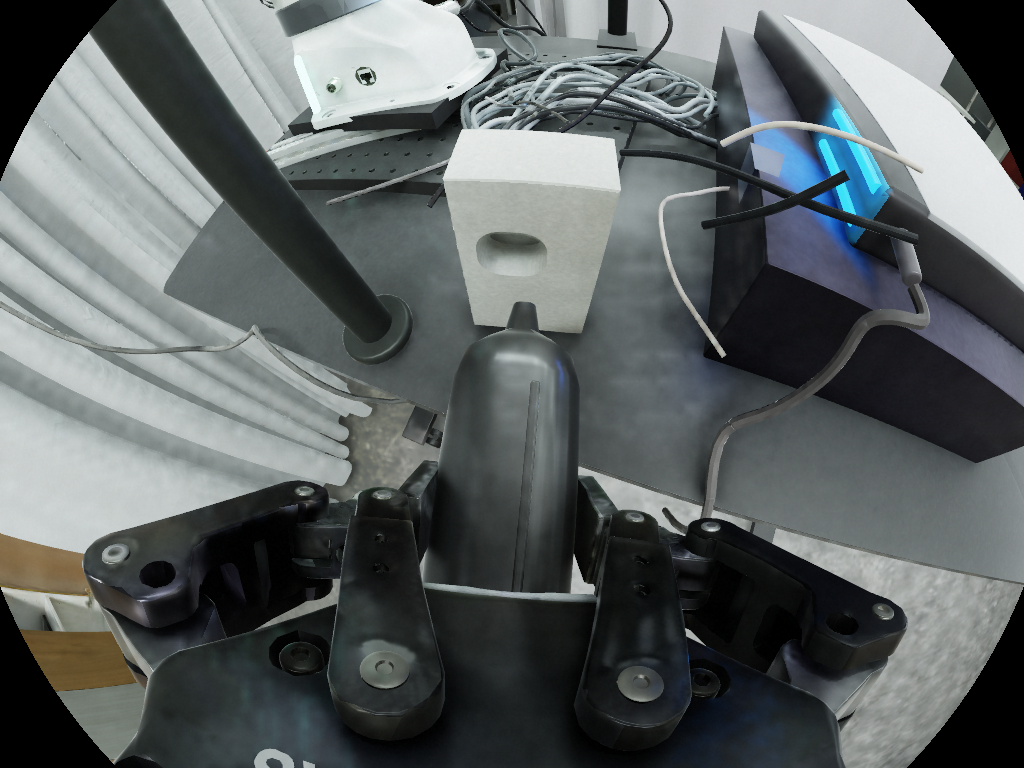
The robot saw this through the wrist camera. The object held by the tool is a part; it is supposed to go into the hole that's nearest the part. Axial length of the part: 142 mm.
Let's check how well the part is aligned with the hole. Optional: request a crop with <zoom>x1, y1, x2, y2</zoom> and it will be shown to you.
<zoom>330, 190, 730, 590</zoom>
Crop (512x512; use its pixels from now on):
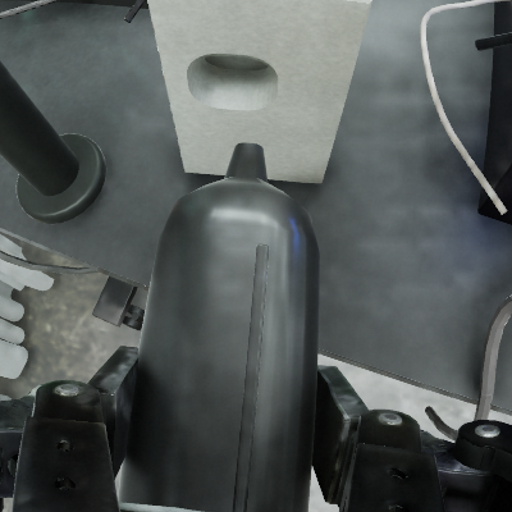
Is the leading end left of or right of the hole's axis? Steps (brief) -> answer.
Leading end at x=249, y=150, hole at x=232, y=83
Gap along the axis ≈ 29.0 mm
Pushed straight in, it lands at x=256, y=82
Its miss has a component of 23.9 px right
Scale that way ≈ 2.84 px/mm
Offset = 23.9 / 2.84 = 8.4 mm
Final answer: right
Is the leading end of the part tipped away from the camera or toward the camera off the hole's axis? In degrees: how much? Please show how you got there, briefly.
If it were straight, the part would be seen about 58° from end-on
It's seen about 55° from end-on
Its rear end leans 58 - 55 = 3° toward the camera, so its leading end points away from the camera
Final answer: 3° away
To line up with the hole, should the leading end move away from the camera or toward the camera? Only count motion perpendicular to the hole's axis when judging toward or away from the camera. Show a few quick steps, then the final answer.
Leading end at x=249, y=150, hole at x=232, y=83
Gap along the axis ≈ 29.0 mm
Pushed straight in, it lands at x=256, y=82
Its miss has a component of 4.6 px toward the camera
Scale that way ≈ 1.79 px/mm
Offset = 4.6 / 1.79 = 2.6 mm
Final answer: away
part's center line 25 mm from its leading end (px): x=242, y=220
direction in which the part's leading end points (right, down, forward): [0.09, -0.91, 0.39]
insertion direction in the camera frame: [0.11, -0.93, 0.35]
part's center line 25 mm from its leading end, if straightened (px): x=241, y=221
